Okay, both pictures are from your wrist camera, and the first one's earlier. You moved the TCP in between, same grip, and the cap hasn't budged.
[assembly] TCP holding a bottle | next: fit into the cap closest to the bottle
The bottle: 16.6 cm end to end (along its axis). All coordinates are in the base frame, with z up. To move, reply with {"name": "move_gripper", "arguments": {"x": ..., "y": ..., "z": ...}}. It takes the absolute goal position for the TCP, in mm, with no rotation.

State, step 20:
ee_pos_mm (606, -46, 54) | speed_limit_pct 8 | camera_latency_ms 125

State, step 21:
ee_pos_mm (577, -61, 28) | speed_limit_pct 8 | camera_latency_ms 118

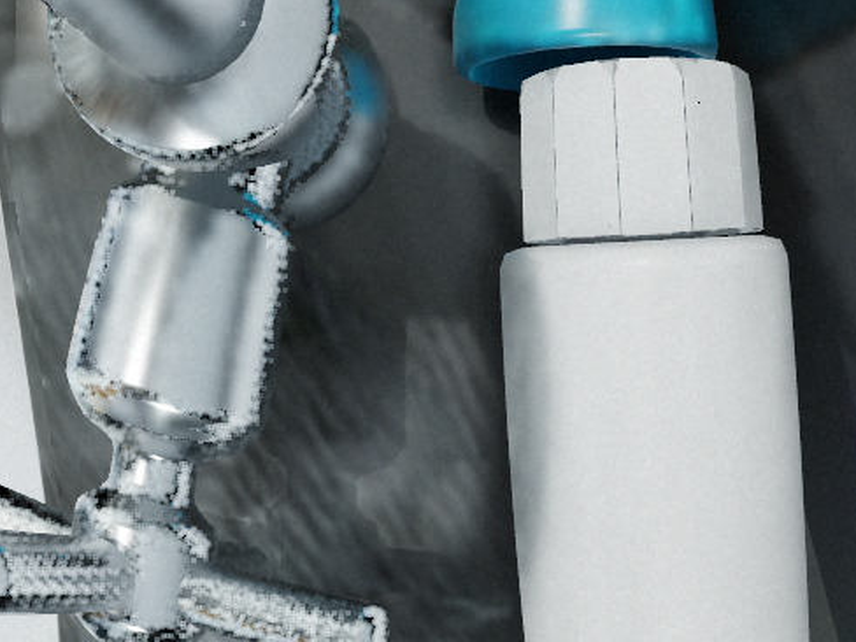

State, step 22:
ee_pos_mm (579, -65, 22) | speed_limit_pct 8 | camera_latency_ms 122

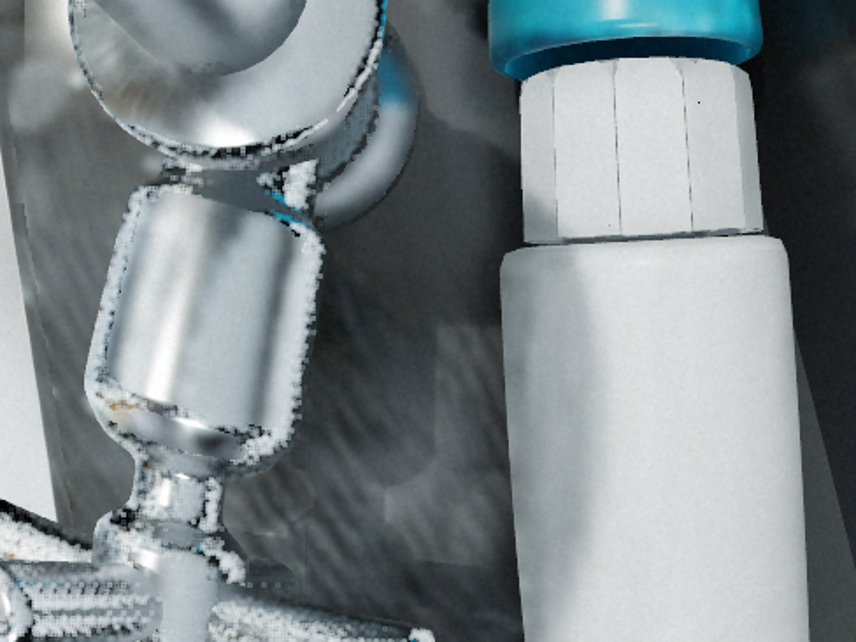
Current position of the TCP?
(579, -65, 22)

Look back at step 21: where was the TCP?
(577, -61, 28)
